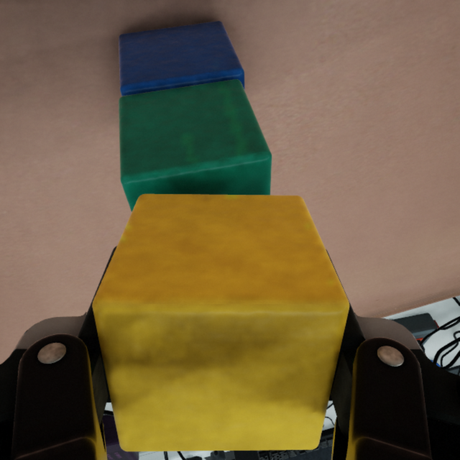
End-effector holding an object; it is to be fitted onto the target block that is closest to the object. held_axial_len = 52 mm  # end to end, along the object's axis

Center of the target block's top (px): (205, 219)
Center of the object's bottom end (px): (220, 258)
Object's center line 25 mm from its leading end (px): (220, 308)
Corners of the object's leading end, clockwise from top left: (138, 191), (302, 193), (288, 313), (151, 313)
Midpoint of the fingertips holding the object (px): (220, 265)
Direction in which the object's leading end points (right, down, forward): [-0.02, -0.49, 0.87]
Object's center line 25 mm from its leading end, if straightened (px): (235, 325)
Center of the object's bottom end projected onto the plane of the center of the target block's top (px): (211, 219)
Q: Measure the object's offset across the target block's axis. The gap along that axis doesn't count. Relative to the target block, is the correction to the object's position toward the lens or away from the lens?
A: Toward the lens
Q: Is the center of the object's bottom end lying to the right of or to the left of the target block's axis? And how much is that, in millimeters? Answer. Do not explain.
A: 2.2 mm right
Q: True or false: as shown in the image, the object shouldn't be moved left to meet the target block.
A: False
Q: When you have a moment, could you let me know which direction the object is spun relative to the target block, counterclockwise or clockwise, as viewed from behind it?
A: Clockwise
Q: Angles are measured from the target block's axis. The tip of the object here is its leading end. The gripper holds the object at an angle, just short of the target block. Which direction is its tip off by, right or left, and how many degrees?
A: Right, 7 degrees
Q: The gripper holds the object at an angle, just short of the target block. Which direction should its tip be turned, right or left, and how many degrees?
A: Left, 7 degrees
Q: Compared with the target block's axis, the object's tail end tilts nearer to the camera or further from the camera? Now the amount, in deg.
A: 21° nearer
